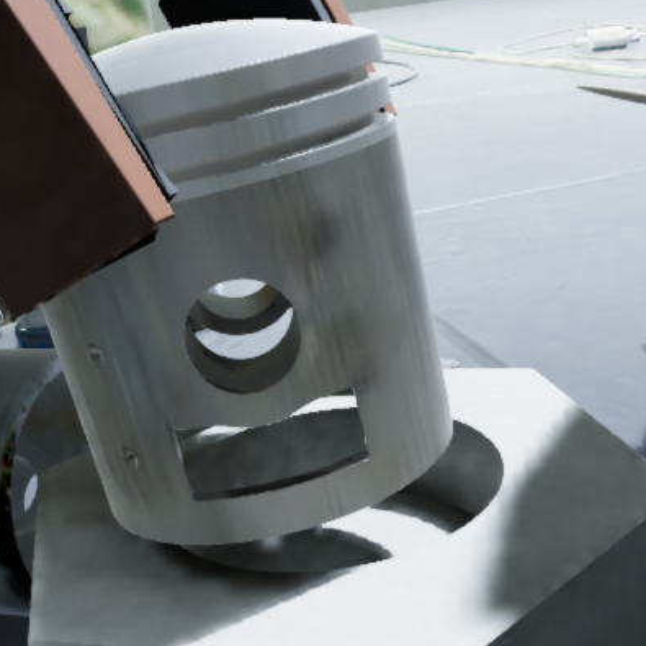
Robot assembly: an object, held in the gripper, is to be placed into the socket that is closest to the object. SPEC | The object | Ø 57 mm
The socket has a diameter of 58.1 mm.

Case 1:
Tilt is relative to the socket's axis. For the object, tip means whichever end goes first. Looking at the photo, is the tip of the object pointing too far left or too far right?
It's pointing too far right.
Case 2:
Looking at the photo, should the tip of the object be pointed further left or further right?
It should be pointed further left.
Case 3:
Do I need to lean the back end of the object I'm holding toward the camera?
Yes.
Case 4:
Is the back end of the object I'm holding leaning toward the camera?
No.
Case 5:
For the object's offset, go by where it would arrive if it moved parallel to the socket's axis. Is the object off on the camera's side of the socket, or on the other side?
the camera's side
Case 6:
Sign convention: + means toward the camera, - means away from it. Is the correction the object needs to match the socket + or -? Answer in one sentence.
The correction is -.
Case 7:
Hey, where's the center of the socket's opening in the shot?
[330, 477]
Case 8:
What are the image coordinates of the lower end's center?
[282, 456]
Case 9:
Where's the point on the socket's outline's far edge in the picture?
[317, 410]
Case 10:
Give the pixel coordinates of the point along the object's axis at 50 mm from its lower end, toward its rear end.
[200, 148]
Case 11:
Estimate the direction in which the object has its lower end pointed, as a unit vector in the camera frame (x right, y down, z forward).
[0.21, 0.90, 0.38]
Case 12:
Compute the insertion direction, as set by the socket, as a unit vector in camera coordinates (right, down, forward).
[0.11, 0.89, 0.43]
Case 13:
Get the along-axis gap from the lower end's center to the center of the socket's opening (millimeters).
5.9 mm
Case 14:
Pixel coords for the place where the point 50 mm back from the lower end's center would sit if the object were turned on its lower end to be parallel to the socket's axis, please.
[231, 145]
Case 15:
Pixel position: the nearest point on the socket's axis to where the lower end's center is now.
[326, 445]
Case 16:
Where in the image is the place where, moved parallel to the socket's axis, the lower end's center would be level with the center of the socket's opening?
[287, 488]
